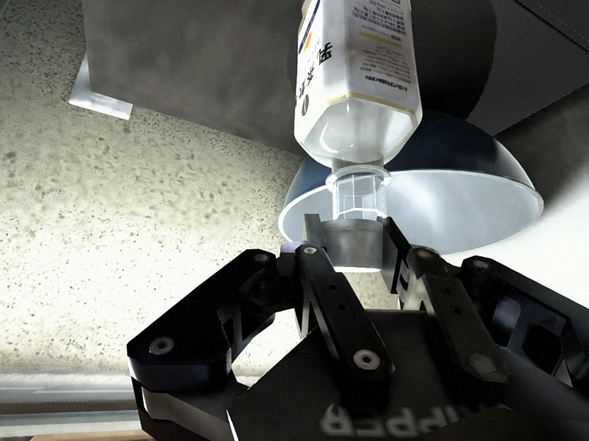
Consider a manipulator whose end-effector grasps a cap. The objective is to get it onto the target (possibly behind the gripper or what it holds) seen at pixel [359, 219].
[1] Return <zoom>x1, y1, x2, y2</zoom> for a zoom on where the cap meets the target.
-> <zoom>290, 180, 430, 320</zoom>
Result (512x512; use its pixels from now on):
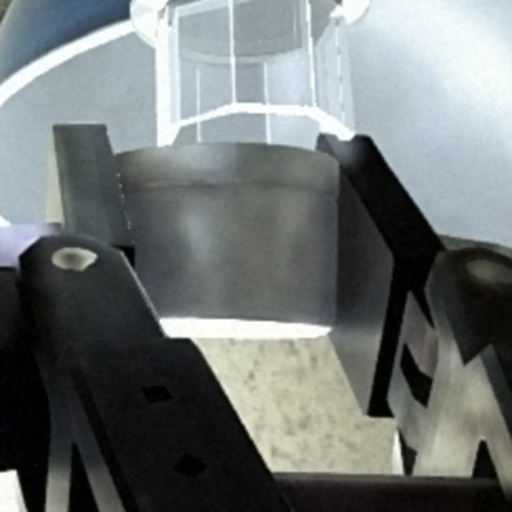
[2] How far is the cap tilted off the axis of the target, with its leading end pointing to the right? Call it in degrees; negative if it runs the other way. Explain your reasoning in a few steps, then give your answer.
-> Leading end at (216, 165)
20 mm back along its center line: (217, 317)
If it were straight, that would be at (220, 313)
The difference has a component of 4.2 px to the left
At about 7.91 px/mm, that's 4.2 / 7.91 = 0.5 mm
Its back end leans asin(0.5 / 20) = 1° that way, so its leading end points to the right
Answer: 1
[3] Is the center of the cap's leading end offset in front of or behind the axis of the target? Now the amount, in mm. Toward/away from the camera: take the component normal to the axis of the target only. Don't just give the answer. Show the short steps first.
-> Leading end at (216, 165), target at (253, 144)
Gap along the axis ≈ 4.0 mm
Pushed straight on, it lands at (216, 137)
Its miss has a component of 8.0 px toward the viewer
Scale that way ≈ 2.78 px/mm
Offset = 8.0 / 2.78 = 2.9 mm
Answer: in front, 2.9 mm
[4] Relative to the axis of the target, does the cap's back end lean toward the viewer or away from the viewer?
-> away
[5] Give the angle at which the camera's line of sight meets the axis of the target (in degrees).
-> 68°
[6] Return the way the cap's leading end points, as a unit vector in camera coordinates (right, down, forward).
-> [0.03, -0.98, 0.20]
